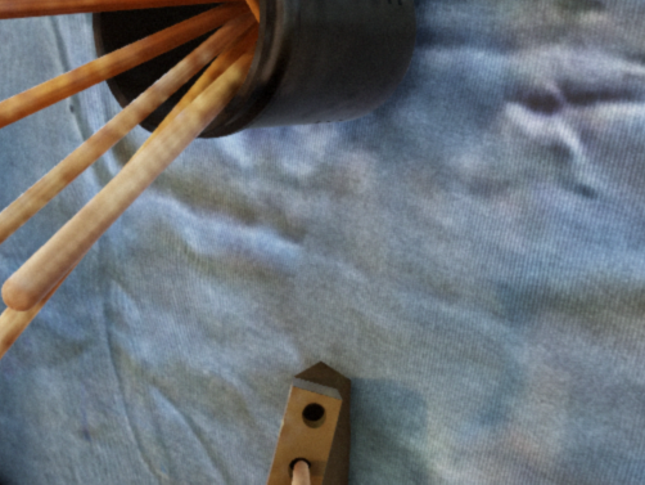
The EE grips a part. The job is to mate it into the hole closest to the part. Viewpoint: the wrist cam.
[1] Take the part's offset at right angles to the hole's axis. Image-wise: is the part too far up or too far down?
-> Too far up

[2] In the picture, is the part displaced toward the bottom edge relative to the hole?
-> No

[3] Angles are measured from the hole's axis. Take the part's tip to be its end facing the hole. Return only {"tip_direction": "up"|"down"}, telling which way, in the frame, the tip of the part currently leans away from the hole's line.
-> {"tip_direction": "down"}

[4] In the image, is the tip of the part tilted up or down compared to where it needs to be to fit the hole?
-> down

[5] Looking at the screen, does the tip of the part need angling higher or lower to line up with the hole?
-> Higher
